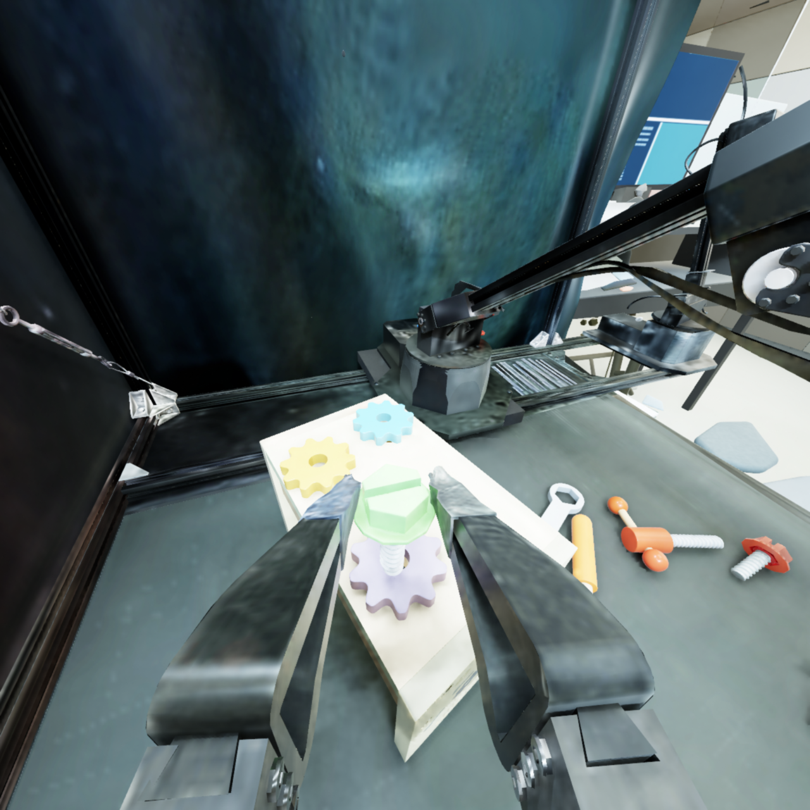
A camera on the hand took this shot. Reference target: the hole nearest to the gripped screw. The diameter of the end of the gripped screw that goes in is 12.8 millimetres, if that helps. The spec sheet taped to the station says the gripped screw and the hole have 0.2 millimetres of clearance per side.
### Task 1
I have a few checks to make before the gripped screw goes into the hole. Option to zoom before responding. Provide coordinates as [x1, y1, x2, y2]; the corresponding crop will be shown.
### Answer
[320, 480, 480, 640]
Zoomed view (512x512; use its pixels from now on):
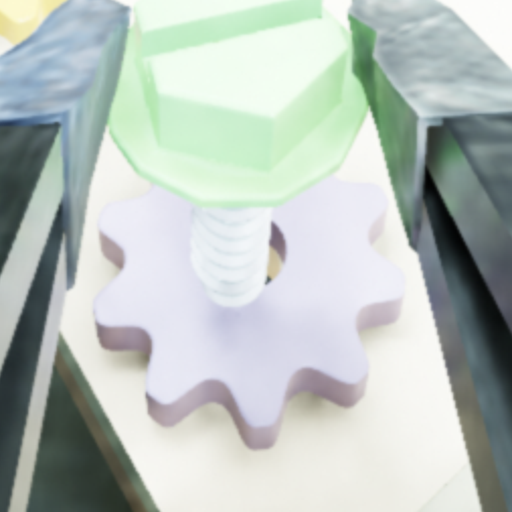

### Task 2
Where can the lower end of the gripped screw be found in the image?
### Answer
[232, 272]

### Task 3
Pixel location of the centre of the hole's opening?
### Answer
[247, 249]

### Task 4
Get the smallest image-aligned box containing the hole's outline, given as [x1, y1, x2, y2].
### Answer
[208, 212, 286, 288]

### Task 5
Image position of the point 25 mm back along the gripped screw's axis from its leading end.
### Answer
[236, 183]

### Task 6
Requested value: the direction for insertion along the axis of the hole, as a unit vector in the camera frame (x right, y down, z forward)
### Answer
[-0.02, 0.82, 0.58]

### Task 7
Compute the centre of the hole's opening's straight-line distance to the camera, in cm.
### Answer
19.1 cm

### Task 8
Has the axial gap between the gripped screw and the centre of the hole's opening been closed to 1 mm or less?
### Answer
No

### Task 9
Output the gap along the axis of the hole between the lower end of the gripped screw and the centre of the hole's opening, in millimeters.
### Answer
9

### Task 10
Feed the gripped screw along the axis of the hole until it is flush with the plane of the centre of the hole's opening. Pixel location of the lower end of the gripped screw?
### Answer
[232, 302]

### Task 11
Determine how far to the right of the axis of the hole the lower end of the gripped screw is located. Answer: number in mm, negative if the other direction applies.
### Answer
-2

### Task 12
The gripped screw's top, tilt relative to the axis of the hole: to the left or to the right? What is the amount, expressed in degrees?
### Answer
1° right

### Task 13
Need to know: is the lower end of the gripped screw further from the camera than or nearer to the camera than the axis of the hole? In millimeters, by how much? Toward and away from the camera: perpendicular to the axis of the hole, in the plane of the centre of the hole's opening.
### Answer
9 mm nearer

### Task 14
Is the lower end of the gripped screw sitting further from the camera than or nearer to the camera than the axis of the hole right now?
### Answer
Nearer
